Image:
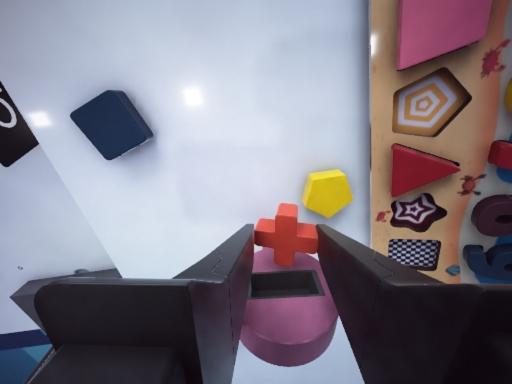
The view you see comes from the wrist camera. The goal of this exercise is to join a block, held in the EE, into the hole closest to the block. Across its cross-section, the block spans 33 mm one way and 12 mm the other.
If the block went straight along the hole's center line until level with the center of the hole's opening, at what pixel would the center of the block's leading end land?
(283, 271)
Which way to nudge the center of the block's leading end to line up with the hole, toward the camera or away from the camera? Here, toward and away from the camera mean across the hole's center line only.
Toward
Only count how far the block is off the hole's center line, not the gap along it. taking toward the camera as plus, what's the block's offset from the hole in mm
-8 mm
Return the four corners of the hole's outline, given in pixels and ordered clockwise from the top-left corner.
(250, 274), (311, 271), (319, 293), (250, 297)
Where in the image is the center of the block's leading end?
(284, 258)
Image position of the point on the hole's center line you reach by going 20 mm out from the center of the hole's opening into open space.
(284, 256)
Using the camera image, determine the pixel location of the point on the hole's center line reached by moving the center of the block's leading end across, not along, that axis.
(283, 269)
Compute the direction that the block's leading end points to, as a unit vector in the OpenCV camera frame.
[0.01, 0.89, 0.45]
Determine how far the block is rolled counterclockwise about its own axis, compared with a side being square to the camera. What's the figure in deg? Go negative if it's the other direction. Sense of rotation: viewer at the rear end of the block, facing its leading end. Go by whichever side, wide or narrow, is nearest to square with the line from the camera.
-4
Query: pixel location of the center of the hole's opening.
(283, 283)
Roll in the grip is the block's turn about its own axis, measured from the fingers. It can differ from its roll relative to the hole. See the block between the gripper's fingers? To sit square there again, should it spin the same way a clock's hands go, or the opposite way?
It should spin the opposite way to a clock's hands, by 11°.
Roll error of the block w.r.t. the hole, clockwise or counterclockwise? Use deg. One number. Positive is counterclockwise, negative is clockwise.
-16
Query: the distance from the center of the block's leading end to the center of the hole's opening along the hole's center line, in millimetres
11 mm
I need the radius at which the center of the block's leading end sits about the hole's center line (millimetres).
8 mm
